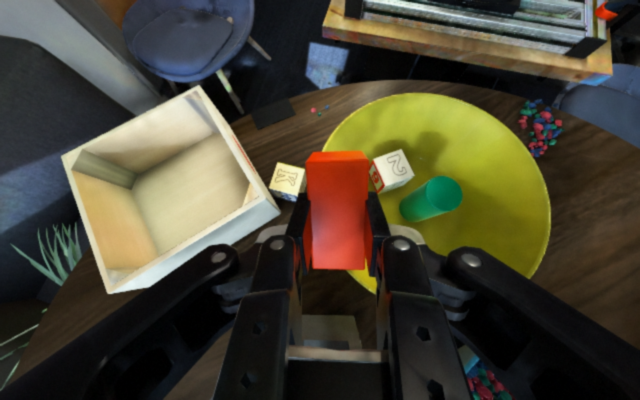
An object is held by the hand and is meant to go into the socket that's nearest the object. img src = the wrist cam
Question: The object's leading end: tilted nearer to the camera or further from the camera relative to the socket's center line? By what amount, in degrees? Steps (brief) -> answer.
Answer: If it were straight, the object would be seen about 78° from end-on
It's seen about 55° from end-on
Its rear end leans 78 - 55 = 23° nearer to the camera, so its leading end points further from the camera
Answer: further, 23°
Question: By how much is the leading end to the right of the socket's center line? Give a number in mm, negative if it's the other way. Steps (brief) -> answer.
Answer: Leading end at (338, 254), socket at (325, 356)
Gap along the axis ≈ 60.1 mm
Pushed straight in, it lands at (338, 356)
Its miss has a component of 12.8 px to the right
Scale that way ≈ 1.68 px/mm
Offset = 12.8 / 1.68 = 7.6 mm
Answer: 7.6
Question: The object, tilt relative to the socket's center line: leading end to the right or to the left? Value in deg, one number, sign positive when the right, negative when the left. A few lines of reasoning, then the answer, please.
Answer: Leading end at (338, 254)
50 mm back along its center line: (337, 173)
If it were straight, that would be at (338, 172)
The difference has a component of 2.2 px to the left
At about 1.76 px/mm, that's 2.2 / 1.76 = 1.2 mm
Its rear end leans asin(1.2 / 50) = 1° that way, so its leading end points to the right
Answer: 1
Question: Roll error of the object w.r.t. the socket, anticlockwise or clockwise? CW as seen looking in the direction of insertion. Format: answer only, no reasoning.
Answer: clockwise
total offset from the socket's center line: 7.6 mm
